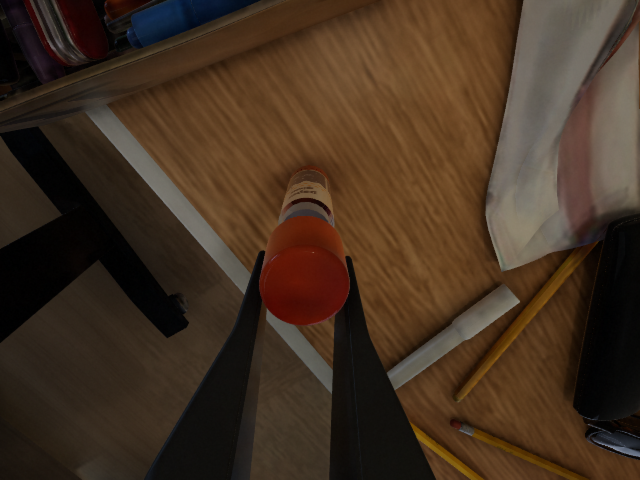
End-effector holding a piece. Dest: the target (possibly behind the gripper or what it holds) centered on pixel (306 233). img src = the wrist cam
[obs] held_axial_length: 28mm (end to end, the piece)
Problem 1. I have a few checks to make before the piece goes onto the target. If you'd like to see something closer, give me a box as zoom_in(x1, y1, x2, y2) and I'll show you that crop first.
zoom_in(230, 150, 390, 310)
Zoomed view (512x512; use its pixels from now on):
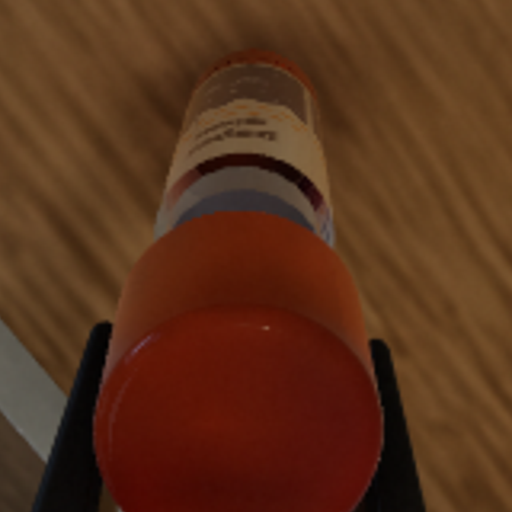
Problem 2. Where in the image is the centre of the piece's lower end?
(239, 326)
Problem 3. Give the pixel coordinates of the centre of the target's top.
(243, 267)
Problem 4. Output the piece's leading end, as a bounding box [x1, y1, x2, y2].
[116, 209, 361, 435]
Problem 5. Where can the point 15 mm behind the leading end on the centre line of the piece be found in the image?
(242, 385)
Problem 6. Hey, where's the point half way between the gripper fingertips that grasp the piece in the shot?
(250, 358)
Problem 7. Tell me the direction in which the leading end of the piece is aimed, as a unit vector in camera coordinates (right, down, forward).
[-0.05, -0.37, 0.93]
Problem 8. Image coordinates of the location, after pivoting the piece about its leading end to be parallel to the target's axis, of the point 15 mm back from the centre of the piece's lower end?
(238, 385)
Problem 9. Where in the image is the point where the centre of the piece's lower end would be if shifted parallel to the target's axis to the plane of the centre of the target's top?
(241, 232)
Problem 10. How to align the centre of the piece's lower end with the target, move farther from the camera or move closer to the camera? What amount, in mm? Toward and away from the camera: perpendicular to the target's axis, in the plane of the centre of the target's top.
5.0 mm farther
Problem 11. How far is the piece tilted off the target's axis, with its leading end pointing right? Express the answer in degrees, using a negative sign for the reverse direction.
-1
